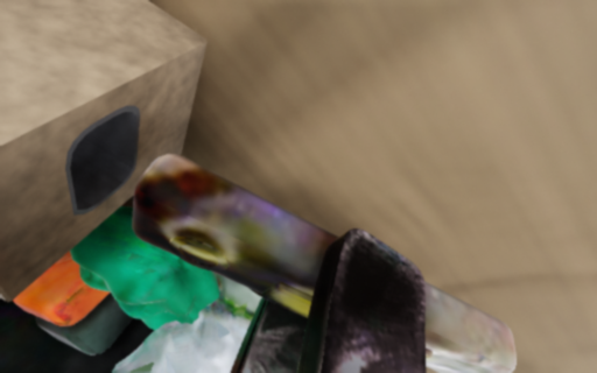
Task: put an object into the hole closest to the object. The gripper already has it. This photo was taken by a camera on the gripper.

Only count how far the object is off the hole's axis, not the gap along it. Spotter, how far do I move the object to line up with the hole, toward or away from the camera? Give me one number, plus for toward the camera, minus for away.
-13.9 mm
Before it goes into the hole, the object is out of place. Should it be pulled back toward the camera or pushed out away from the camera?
Pushed out
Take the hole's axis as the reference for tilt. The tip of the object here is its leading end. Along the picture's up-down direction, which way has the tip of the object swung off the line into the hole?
Downward
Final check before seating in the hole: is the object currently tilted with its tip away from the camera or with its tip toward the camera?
It is tilted with its tip 7° toward the camera.
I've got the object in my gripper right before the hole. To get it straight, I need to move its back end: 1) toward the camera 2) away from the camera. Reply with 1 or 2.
1
